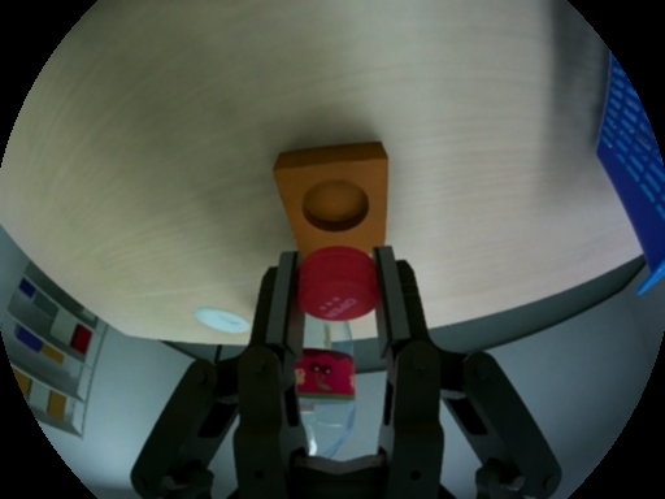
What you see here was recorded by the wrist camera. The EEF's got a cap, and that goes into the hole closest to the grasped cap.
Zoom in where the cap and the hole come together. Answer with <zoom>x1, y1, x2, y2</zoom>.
<zoom>220, 140, 430, 350</zoom>
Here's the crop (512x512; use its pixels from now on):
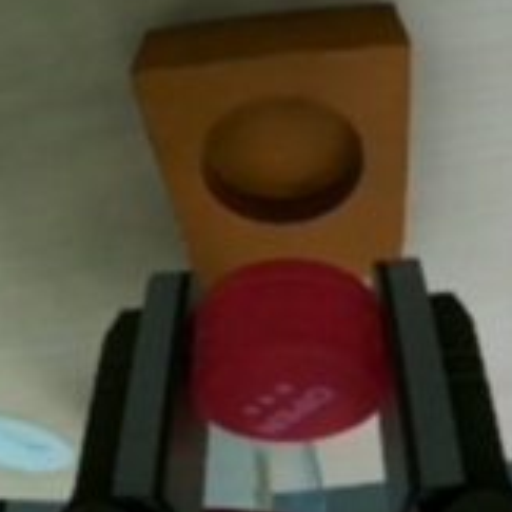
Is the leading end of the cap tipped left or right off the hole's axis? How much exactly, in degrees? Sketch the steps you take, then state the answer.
Leading end at [287, 320]
10 mm back along its center line: [288, 375]
If it were straight, that would be at [288, 375]
The difference has a component of 0.3 px left
At about 6.8 px/mm, that's 0.3 / 6.8 = 0.0 mm
Its tail end leans asin(0.0 / 10) = 0° that way
Answer: 0°
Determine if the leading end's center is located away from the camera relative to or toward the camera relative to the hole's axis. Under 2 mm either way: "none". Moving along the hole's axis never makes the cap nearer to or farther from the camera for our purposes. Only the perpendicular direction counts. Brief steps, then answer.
Leading end at [287, 320], hole at [281, 165]
Gap along the axis ≈ 41.5 mm
Pushed straight in, it lands at [283, 155]
Its miss has a component of 10.2 px toward the camera
Scale that way ≈ 3.76 px/mm
Offset = 10.2 / 3.76 = 2.7 mm
Answer: Toward
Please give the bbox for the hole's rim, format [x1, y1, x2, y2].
[199, 95, 364, 224]
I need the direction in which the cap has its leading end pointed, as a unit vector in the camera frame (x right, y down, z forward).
[0.00, -0.74, 0.67]
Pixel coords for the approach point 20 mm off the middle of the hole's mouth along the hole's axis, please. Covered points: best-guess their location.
[283, 233]
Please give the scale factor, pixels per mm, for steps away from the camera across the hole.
3.7
